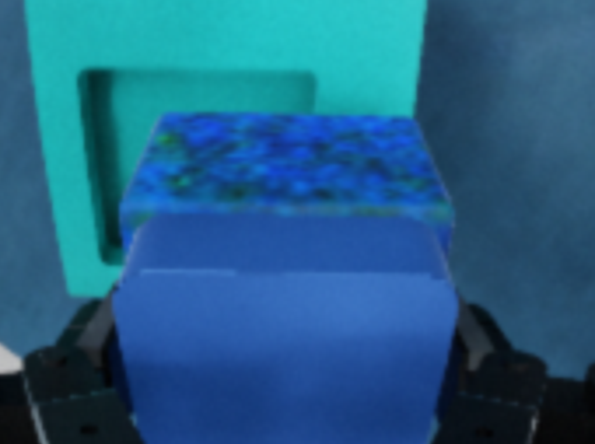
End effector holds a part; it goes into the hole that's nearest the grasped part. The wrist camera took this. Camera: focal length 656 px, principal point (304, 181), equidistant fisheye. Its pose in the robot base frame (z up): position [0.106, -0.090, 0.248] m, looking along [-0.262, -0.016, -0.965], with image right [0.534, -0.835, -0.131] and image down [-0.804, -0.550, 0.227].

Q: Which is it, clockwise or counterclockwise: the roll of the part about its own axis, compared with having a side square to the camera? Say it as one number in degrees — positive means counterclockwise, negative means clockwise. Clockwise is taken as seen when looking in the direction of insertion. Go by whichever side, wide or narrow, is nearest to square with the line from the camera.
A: 0

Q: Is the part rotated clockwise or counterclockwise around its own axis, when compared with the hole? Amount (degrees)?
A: counterclockwise, 1 deg

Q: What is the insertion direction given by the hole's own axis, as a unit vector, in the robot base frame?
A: [0.15, 0.28, -0.95]

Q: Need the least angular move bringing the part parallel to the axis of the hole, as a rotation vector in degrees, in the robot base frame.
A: [1, 0, 0]

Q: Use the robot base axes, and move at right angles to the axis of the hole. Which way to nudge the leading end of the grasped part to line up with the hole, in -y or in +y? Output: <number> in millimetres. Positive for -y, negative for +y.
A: -23.1

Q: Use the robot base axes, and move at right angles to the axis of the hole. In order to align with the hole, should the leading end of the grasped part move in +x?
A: no

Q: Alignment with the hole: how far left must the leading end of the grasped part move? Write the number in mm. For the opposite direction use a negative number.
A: 25.1

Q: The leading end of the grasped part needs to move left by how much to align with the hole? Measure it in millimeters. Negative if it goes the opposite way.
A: 25.1

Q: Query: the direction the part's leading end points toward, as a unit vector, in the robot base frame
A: [0.14, 0.27, -0.95]

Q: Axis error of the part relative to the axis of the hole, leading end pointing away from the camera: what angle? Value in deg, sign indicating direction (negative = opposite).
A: 1

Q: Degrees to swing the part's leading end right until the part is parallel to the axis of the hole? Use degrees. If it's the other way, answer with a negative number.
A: -1

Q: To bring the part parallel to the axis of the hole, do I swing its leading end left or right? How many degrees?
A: left, 1 deg
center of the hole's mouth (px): (198, 177)
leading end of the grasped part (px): (285, 226)
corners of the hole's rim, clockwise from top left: (75, 68), (319, 71), (307, 271), (100, 265)
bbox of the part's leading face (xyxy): [155, 111, 419, 319]
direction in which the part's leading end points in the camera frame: [-0.02, -0.48, 0.88]
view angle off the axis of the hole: 30 deg
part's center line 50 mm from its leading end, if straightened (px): (288, 361)
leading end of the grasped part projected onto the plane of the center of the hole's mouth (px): (284, 192)
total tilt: 1 deg
